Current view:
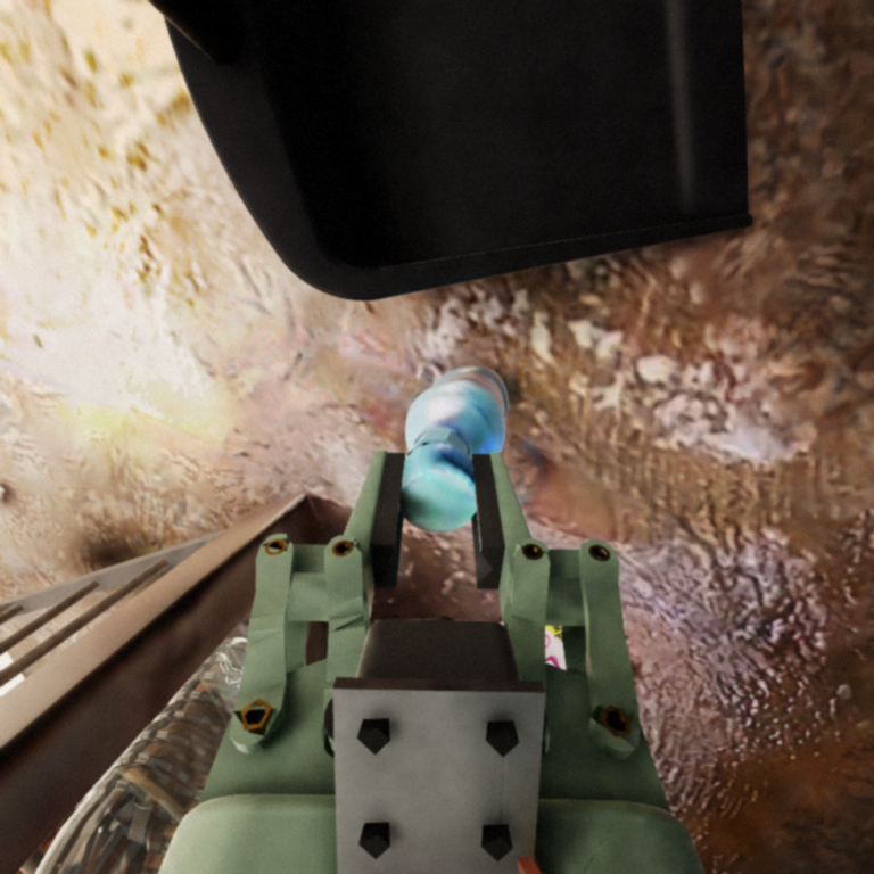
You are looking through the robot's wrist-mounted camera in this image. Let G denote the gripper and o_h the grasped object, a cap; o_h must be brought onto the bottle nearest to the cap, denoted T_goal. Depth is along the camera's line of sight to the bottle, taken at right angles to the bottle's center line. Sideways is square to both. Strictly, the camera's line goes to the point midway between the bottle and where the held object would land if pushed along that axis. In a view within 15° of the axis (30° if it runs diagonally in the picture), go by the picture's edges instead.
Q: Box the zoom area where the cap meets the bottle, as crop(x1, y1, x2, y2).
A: crop(380, 430, 500, 550)
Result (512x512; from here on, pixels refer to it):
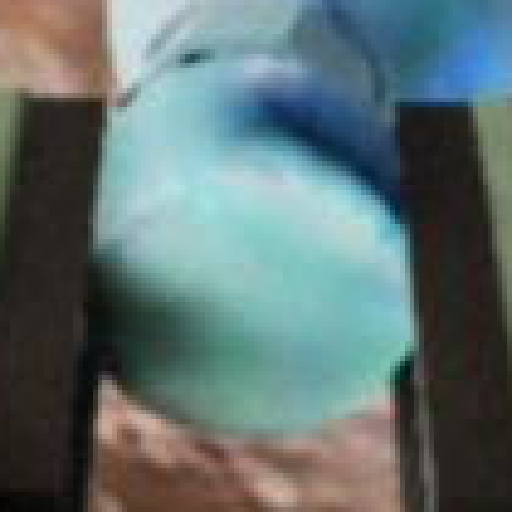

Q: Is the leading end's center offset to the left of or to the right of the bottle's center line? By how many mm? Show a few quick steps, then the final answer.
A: Leading end at [249, 188], bottle at [236, 156]
Gap along the axis ≈ 7.6 mm
Pushed straight on, it lands at [262, 161]
Its miss has a component of 26.0 px to the right
Scale that way ≈ 9.8 px/mm
Offset = 26.0 / 9.8 = 2.7 mm
Answer: right, 2.7 mm

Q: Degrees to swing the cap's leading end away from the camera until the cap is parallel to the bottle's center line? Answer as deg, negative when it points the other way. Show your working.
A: Leading end at [249, 188]
10 mm back along its center line: [249, 250]
If it were straight, that would be at [231, 226]
The difference has a component of 15.8 px further from the camera
At about 9.83 px/mm, that's 15.8 / 9.83 = 1.6 mm
Its back end leans asin(1.6 / 10) = 9° that way, so its leading end points nearer to the camera
Answer: 9

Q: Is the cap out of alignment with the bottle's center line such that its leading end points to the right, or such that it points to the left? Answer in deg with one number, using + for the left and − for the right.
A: 14

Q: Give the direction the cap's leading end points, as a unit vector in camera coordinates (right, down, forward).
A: [0.01, -0.51, 0.86]

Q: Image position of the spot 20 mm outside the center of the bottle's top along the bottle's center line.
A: [197, 230]

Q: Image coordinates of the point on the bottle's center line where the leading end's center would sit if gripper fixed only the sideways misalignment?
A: [222, 182]
